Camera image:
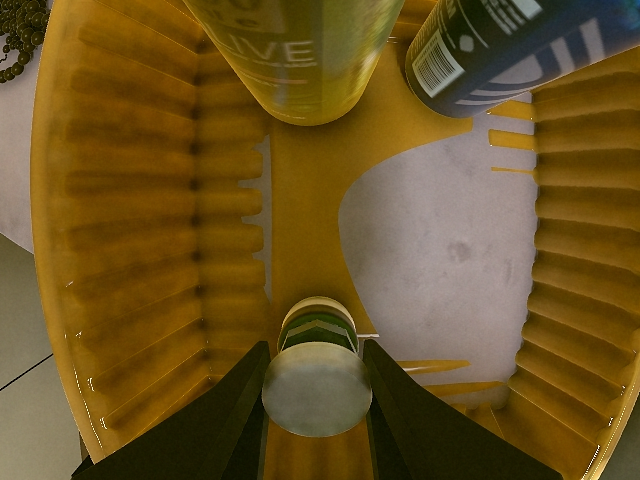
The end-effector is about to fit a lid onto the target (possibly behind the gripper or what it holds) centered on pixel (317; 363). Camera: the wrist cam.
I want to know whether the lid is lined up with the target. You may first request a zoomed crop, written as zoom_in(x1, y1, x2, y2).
zoom_in(190, 270, 380, 460)
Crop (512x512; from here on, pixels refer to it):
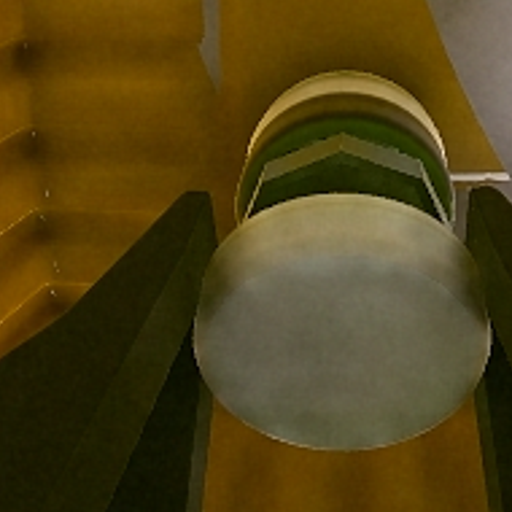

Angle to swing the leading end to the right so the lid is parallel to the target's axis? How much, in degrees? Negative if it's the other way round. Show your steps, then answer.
Leading end at (342, 307)
10 mm back along its center line: (342, 366)
If it were straight, that would be at (341, 356)
The difference has a component of 0.6 px to the right
At about 9.51 px/mm, that's 0.6 / 9.51 = 0.1 mm
Its rear end leans asin(0.1 / 10) = 1° that way, so its leading end points to the left
So: 1

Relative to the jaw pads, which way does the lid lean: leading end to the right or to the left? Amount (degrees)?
0 degrees

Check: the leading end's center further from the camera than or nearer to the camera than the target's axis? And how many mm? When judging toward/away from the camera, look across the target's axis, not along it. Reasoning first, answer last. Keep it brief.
Leading end at (342, 307), target at (344, 252)
Gap along the axis ≈ 9.7 mm
Pushed straight on, it lands at (342, 267)
Its miss has a component of 15.6 px further from the camera
Scale that way ≈ 6.89 px/mm
Offset = 15.6 / 6.89 = 2.3 mm
So: further, 2.3 mm

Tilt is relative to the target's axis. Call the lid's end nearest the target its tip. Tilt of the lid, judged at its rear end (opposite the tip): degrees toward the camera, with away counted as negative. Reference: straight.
-9°
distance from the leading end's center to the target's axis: 2.3 mm
